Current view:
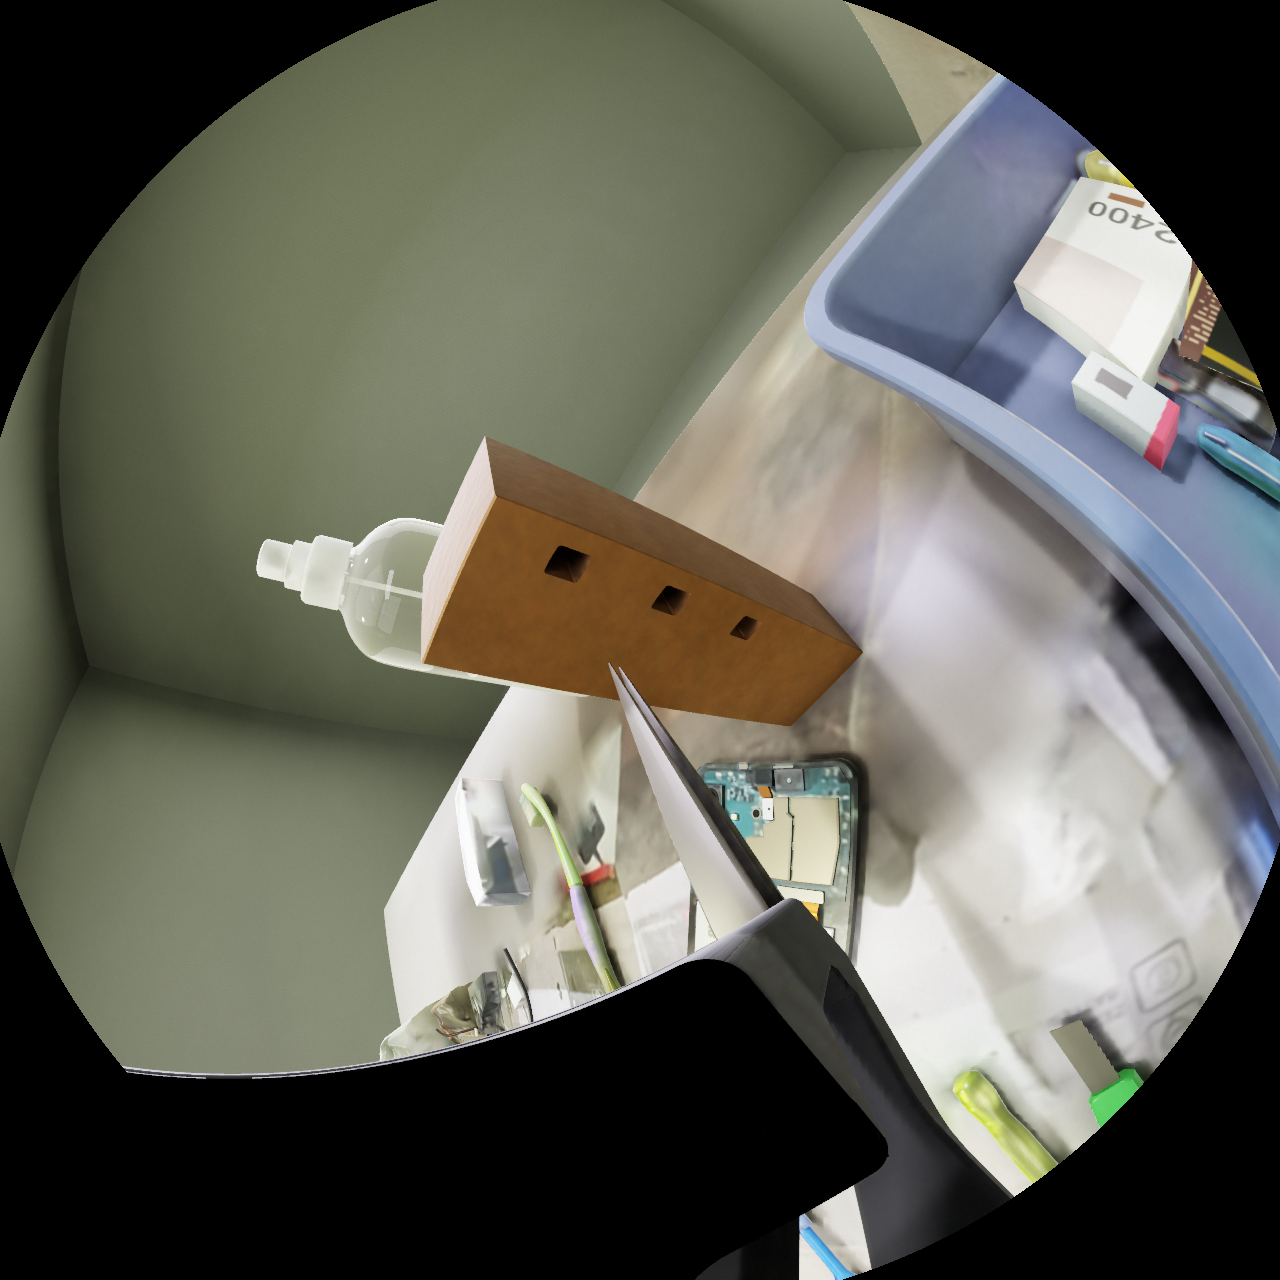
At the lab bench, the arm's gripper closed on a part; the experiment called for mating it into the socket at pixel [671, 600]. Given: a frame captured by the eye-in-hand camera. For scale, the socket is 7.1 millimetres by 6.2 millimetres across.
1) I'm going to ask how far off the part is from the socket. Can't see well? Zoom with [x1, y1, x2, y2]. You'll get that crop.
[440, 500, 750, 810]
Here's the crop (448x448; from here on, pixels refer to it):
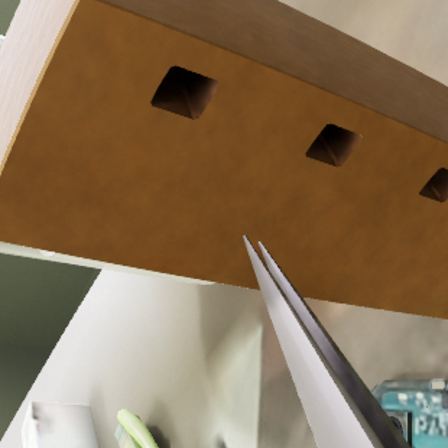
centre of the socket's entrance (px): (334, 145)
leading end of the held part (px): (252, 239)
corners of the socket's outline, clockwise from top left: (327, 122), (364, 136), (340, 168), (303, 155)
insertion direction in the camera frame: [-0.33, -0.66, 0.67]
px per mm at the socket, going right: 7.0
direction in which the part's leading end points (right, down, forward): [-0.38, -0.63, 0.68]
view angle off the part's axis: 48°
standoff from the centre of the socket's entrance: 5.0 mm
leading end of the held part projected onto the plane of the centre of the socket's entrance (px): (242, 215)

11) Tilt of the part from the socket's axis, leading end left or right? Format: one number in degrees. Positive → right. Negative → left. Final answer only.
-3

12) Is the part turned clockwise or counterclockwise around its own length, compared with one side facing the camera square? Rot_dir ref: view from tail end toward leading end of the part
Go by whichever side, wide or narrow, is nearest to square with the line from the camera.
counterclockwise

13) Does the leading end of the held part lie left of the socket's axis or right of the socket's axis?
left

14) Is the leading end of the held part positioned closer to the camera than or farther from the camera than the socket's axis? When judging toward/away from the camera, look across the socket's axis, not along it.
farther

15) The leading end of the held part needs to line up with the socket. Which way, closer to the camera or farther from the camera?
closer

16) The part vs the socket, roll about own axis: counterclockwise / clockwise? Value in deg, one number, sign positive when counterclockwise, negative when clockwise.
-10

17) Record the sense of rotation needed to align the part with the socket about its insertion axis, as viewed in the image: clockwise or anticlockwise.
anticlockwise
